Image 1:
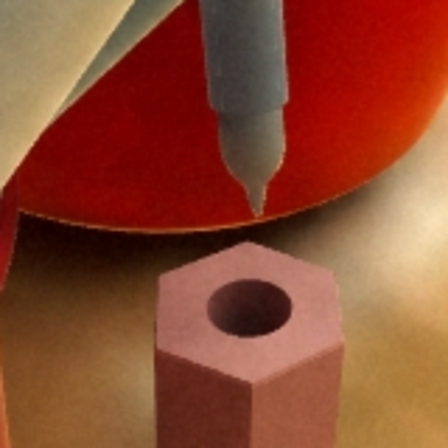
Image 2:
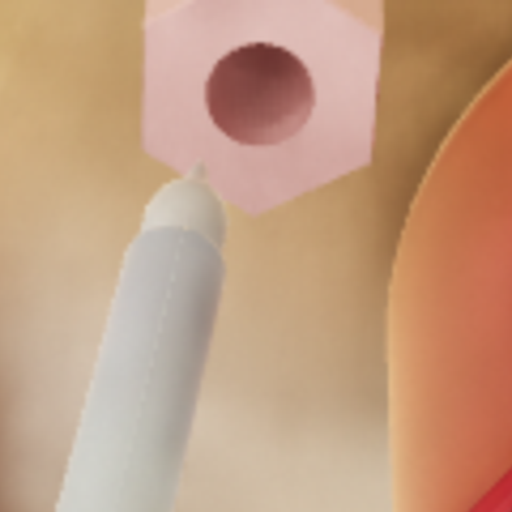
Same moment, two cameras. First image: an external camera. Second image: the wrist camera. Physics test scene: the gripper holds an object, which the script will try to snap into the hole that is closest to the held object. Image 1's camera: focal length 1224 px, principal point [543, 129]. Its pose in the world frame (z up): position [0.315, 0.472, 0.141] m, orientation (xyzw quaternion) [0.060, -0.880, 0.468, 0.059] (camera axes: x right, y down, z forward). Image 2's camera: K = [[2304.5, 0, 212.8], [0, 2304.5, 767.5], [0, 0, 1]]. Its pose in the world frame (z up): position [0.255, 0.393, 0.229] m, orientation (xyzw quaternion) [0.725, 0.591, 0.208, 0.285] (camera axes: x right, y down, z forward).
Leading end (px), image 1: [258, 215]
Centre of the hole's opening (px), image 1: [249, 307]
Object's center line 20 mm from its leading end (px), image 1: [244, 45]
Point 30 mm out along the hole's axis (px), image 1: [257, 79]
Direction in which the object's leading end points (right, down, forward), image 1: [-0.03, 0.90, 0.43]
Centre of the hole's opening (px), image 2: [260, 95]
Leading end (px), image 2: [201, 161]
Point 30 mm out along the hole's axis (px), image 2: [251, 272]
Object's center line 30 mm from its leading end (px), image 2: [141, 404]
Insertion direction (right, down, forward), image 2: [0.04, -0.66, 0.75]
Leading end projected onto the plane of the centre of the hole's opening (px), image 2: [206, 111]
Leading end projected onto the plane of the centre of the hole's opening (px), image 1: [255, 278]
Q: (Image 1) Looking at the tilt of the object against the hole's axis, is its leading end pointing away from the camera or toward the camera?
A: Toward
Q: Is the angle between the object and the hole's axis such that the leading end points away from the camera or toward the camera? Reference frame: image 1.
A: Toward
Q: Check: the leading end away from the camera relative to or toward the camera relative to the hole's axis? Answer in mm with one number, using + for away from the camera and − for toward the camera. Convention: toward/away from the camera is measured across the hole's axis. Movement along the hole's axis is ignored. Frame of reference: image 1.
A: 5
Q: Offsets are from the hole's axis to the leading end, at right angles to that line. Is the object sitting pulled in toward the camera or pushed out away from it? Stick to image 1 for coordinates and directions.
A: Pushed out away from the camera, 5 mm.
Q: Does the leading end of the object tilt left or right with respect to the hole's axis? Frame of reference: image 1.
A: Right
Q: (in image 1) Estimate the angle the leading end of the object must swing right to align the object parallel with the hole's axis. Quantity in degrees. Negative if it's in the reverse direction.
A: -6
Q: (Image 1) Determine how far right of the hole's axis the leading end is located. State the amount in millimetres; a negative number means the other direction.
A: 1
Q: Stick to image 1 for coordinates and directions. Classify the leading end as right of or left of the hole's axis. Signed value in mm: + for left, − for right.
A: -1
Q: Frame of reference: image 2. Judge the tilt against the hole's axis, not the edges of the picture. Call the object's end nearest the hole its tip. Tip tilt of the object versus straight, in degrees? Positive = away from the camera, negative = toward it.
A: -10°
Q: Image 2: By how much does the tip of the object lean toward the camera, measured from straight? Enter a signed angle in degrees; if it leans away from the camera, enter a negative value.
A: 10°
